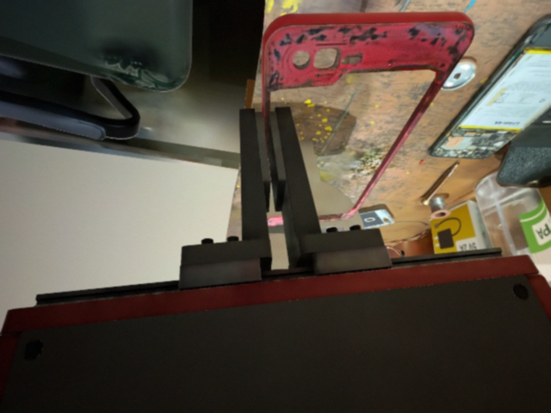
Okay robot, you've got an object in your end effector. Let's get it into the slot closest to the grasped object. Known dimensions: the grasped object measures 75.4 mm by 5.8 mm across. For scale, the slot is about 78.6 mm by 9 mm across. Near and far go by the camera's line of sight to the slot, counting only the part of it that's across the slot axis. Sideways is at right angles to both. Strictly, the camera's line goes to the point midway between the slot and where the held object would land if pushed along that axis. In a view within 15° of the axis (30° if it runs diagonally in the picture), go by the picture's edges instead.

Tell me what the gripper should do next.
Swing the object's back end 2 degrees toward the camera, pivoting on its leading end. Roll it 8 degrees clockwise, as seen from its back end. Shift the object 0.82 cm away from the camera. Then push it straight in.
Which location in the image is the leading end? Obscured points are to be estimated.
(307, 220)
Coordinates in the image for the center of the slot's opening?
(303, 229)
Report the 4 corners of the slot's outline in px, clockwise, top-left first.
(263, 224), (343, 227), (344, 235), (262, 232)
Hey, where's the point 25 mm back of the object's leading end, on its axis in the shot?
(312, 206)
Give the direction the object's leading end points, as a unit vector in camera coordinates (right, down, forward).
[-0.05, 0.47, 0.88]
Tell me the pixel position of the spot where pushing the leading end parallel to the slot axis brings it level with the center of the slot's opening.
(301, 237)
